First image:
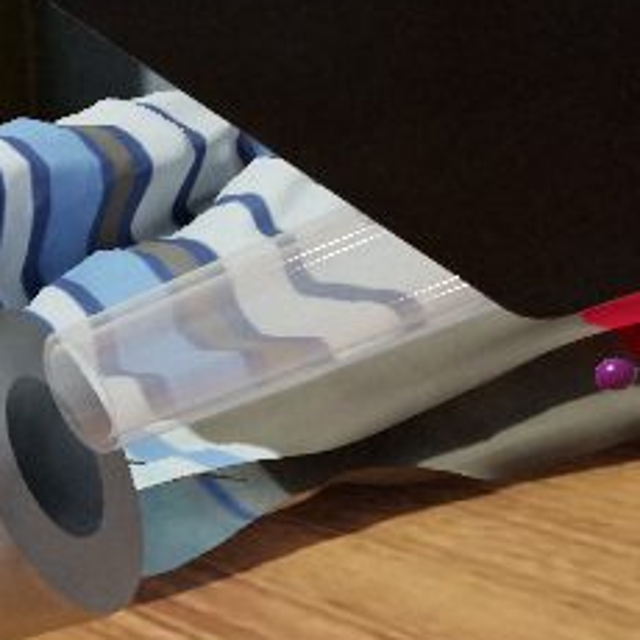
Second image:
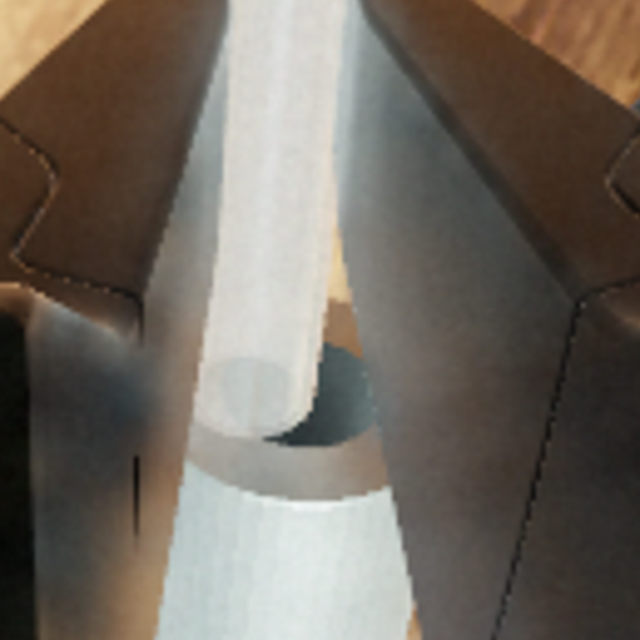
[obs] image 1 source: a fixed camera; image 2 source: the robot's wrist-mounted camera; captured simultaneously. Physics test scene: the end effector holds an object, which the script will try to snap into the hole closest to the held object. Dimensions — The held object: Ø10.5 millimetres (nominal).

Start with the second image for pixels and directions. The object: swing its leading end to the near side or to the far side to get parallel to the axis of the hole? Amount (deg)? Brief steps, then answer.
If it were straight, the object would be seen about 46° from end-on
It's seen about 46° from end-on
Its tail end leans 46 - 46 = 0°
=> 0 degrees
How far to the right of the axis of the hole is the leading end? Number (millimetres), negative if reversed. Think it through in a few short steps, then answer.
Leading end at (247, 392), hole at (302, 391)
Gap along the axis ≈ 2.3 mm
Pushed straight in, it lands at (245, 412)
Its miss has a component of 53.6 px left
Scale that way ≈ 12.15 px/mm
Offset = 53.6 / 12.15 = 4.4 mm
=> -4.4
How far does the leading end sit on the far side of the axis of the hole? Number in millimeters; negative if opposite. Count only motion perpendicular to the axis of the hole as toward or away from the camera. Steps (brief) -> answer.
The second image: leading end at (247, 392), hole at (302, 391)
The first image: leading end at (81, 392), hole at (56, 455)
Let g be the gap along the axis, d the offset away from the second image's camera, and s the offset to the right in the second image
s ≈ -4.4 mm
In the second image it looks -0.6 mm out along the axis: 0.73 g + 0.69 d + 0.02 s = -0.6
In the first image it looks -4.0 mm across the axis (down is positive): 0.98 d + 0.19 s = -4.0
Solving: g = 2.4 mm, d = -3.2 mm
=> -3.2
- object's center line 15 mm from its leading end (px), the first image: (269, 316)
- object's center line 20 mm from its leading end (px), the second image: (266, 200)
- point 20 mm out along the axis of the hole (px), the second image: (326, 204)
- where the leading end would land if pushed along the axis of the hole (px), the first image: (55, 402)
